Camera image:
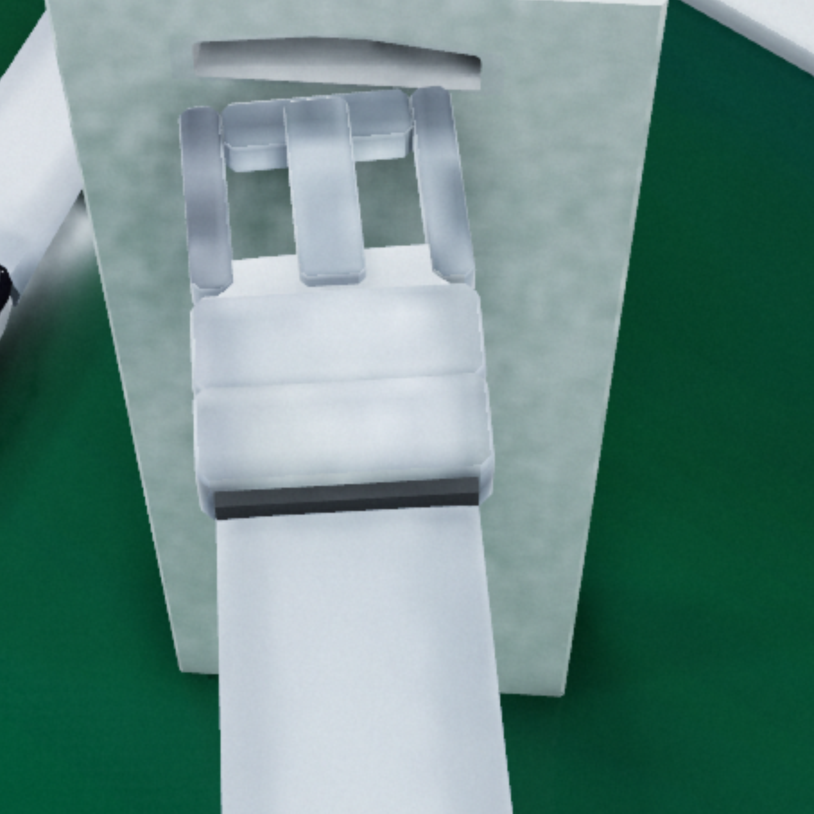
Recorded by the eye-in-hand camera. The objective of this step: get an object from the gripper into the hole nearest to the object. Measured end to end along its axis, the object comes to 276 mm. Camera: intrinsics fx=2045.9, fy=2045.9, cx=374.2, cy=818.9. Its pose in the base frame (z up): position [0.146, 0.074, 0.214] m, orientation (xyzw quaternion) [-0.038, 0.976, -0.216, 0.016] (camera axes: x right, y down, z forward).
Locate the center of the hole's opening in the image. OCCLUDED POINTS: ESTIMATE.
(336, 60)
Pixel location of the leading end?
(317, 98)
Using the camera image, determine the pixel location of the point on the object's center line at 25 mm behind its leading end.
(330, 372)
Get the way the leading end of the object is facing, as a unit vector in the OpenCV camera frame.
[-0.05, -0.91, 0.40]
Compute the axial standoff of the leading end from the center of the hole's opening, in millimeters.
3.8
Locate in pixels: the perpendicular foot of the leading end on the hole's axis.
(331, 99)
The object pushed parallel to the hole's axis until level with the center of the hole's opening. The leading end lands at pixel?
(322, 59)
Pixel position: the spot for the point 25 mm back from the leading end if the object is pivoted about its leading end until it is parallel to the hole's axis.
(284, 367)
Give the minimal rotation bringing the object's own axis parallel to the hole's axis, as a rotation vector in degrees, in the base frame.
[1, 0, -7]
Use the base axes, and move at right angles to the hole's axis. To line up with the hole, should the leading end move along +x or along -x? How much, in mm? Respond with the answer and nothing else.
1.1 mm -x
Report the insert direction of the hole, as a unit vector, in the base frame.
[0.00, -1.00, 0.00]
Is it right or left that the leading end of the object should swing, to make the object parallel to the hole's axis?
Right
